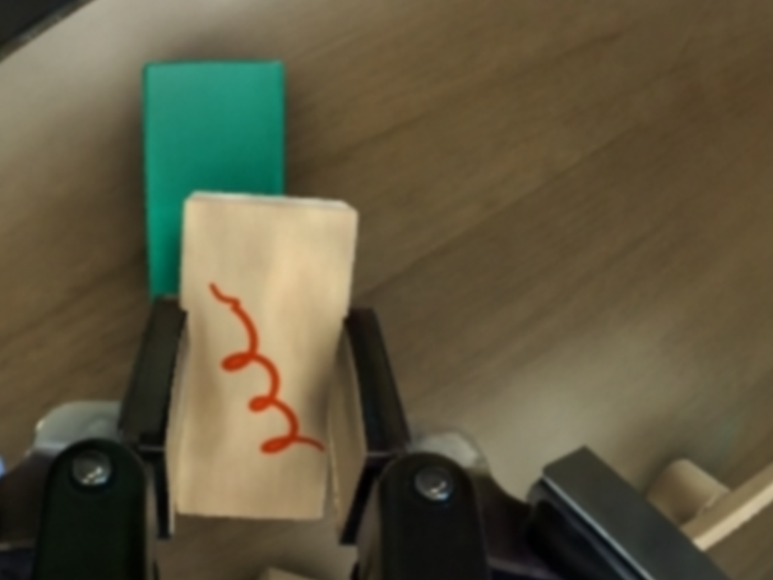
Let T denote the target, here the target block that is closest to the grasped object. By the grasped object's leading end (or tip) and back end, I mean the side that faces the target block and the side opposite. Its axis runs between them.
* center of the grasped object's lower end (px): (257, 348)
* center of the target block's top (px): (215, 199)
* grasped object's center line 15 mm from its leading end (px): (259, 378)
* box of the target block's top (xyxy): [141, 59, 285, 337]
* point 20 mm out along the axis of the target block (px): (220, 210)
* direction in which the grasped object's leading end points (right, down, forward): [-0.02, -0.27, 0.96]
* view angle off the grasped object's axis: 20 degrees
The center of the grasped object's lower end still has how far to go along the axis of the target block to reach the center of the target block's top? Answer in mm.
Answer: Can't tell exactly when looking along the axis: about 11 to 25 mm. A side view would settle it.
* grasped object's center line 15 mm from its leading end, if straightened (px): (267, 377)
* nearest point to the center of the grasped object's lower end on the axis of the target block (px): (219, 208)
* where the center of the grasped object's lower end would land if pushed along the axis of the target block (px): (249, 324)
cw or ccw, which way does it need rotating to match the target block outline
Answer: ccw
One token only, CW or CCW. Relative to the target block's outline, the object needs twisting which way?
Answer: CCW
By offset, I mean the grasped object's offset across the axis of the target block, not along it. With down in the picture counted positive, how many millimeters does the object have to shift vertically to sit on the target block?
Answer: -28 mm
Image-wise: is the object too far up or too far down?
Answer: Too far down
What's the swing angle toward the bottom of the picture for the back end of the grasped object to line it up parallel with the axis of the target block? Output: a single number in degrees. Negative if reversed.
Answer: 0
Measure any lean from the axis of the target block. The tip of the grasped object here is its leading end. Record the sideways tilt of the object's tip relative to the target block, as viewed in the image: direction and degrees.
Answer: Right, 5°
